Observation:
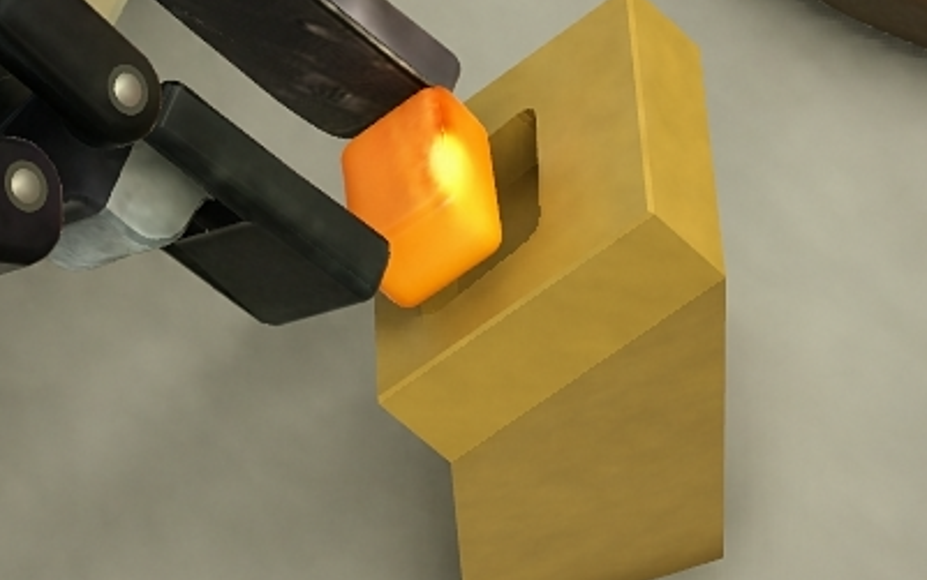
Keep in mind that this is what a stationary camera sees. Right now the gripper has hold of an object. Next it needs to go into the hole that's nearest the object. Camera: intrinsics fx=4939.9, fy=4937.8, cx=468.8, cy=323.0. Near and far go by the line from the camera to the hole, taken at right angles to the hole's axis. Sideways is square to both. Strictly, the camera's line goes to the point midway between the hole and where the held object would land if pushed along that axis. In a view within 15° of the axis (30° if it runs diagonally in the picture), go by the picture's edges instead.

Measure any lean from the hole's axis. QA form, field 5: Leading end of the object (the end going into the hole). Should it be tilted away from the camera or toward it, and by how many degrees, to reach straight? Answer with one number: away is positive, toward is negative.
-9°
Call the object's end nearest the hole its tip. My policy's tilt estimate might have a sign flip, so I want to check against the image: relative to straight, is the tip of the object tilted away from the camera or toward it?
The tip is tilted away from the camera.
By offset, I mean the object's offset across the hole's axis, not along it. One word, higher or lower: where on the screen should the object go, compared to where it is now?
higher
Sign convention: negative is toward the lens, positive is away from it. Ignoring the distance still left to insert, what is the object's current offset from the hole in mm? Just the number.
-2.4
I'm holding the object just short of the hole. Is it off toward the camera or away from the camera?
It's off toward the camera.
